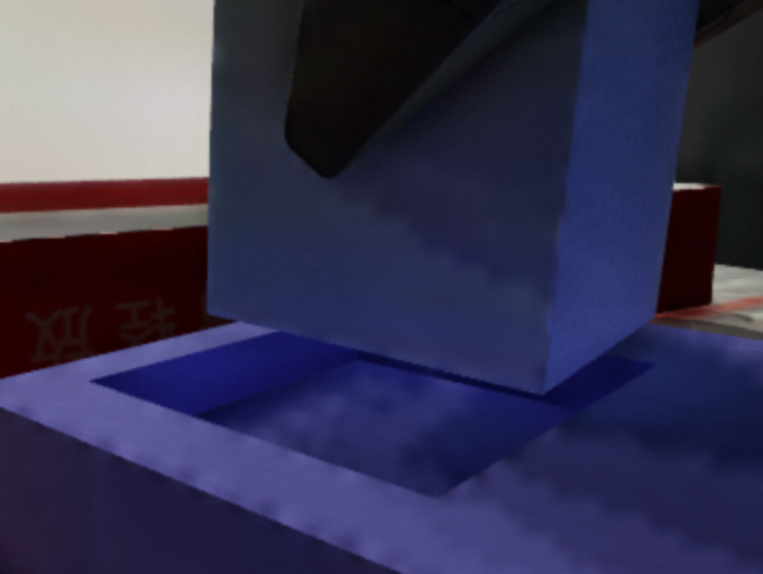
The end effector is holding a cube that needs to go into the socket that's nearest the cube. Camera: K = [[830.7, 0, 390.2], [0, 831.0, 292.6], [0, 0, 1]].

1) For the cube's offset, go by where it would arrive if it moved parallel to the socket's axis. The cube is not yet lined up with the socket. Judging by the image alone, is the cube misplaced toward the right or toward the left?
Toward the right
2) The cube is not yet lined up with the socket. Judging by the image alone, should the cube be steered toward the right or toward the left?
Toward the left
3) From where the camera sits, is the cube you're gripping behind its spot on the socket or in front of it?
Behind
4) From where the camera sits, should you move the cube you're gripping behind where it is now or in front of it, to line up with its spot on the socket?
In front
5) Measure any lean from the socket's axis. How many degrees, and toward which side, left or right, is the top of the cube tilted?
4 degrees, right
